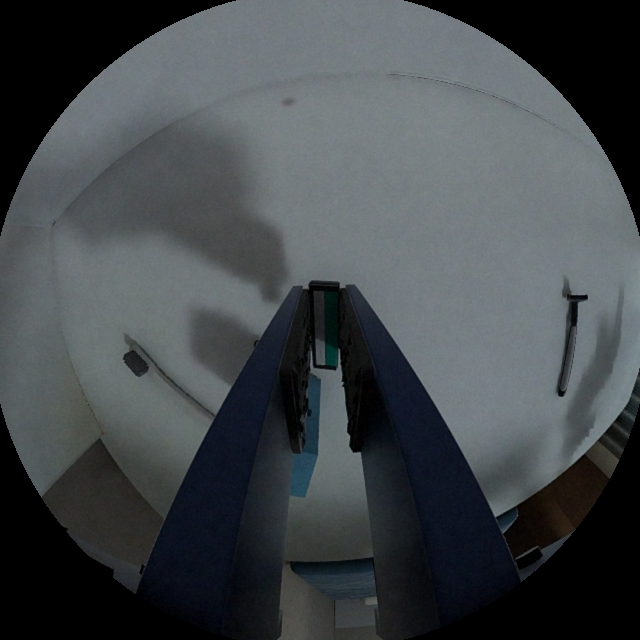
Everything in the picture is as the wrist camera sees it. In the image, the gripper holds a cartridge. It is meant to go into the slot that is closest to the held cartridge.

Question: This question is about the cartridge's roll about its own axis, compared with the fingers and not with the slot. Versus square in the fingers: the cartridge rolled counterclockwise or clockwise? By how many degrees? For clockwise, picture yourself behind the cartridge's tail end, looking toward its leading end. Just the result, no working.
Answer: Clockwise, 12°

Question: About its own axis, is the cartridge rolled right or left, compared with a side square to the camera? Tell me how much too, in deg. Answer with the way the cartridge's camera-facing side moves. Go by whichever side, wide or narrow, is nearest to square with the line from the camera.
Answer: Left, 11°

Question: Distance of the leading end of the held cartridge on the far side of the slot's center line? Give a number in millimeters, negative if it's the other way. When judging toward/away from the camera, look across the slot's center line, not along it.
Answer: 3

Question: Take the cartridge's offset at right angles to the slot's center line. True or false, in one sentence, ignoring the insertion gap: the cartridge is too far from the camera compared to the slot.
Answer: True, it is too far from the camera.

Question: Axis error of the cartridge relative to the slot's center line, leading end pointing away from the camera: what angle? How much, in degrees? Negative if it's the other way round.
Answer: 17

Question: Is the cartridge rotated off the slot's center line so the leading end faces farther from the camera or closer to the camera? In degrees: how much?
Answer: Farther, 17°
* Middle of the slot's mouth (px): [298, 410]
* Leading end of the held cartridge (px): [325, 366]
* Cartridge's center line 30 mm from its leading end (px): [324, 303]
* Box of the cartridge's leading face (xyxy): [312, 362, 338, 371]
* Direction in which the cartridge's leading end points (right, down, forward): [0.03, 0.87, 0.49]
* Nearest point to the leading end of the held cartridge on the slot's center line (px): [307, 365]
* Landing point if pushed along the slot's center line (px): [315, 411]
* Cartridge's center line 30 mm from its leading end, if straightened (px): [339, 298]
